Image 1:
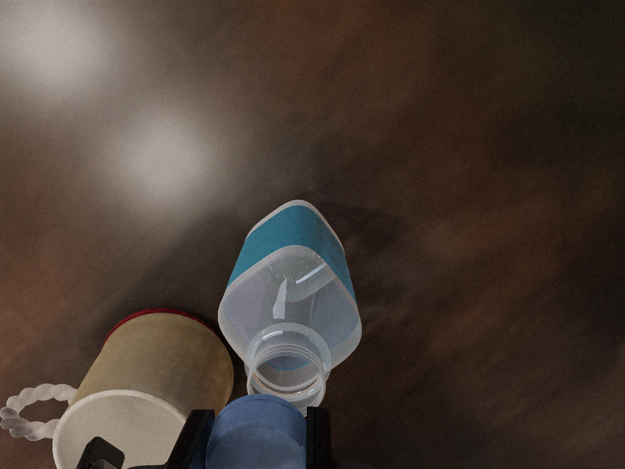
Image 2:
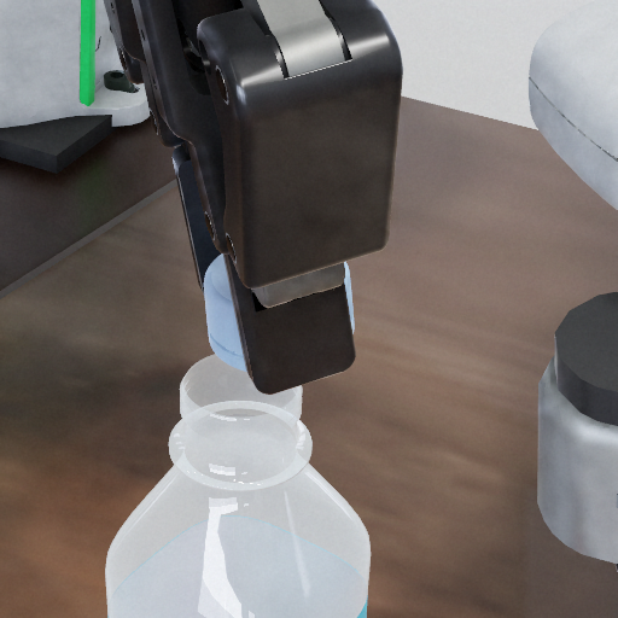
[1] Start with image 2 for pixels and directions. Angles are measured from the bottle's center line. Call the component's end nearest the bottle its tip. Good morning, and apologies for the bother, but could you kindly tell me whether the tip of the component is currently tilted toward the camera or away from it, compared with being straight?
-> Away
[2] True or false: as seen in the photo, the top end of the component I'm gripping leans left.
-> True
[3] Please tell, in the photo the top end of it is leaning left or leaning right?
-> left
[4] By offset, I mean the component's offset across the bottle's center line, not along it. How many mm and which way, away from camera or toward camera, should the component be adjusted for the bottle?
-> 5.0 mm away from the camera.
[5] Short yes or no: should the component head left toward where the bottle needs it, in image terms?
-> Yes
